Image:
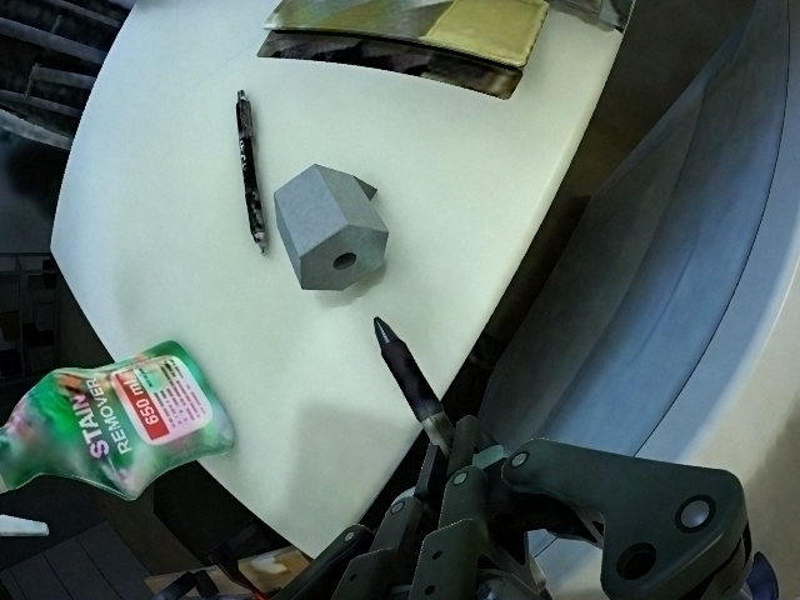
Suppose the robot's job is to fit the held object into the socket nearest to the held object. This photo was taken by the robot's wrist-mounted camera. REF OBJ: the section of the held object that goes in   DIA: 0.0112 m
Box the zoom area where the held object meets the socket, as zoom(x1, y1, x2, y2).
zoom(290, 240, 470, 420)
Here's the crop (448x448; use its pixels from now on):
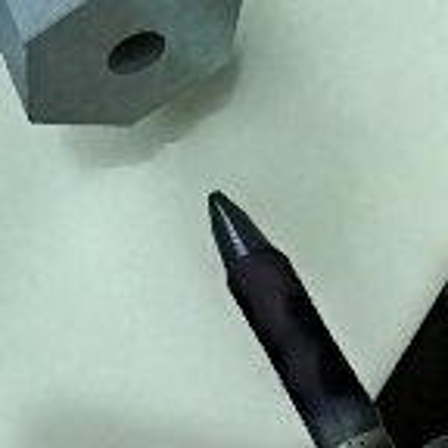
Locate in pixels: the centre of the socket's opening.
(136, 53)
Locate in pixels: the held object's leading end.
(213, 194)
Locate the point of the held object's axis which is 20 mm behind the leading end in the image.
(267, 291)
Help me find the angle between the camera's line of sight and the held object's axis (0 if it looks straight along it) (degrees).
64°
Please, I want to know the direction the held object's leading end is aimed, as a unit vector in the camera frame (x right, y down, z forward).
[-0.46, -0.76, 0.45]
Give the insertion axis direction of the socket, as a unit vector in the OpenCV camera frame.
[-0.46, -0.79, 0.41]
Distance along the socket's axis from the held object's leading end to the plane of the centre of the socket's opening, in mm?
31.8 mm
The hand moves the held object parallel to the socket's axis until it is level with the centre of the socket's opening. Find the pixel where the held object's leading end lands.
(141, 58)
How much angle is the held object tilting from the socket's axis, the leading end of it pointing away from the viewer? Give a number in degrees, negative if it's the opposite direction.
3
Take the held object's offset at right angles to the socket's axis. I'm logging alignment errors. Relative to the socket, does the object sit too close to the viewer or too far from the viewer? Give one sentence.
It sits too far from the viewer.
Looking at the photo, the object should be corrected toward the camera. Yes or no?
Yes
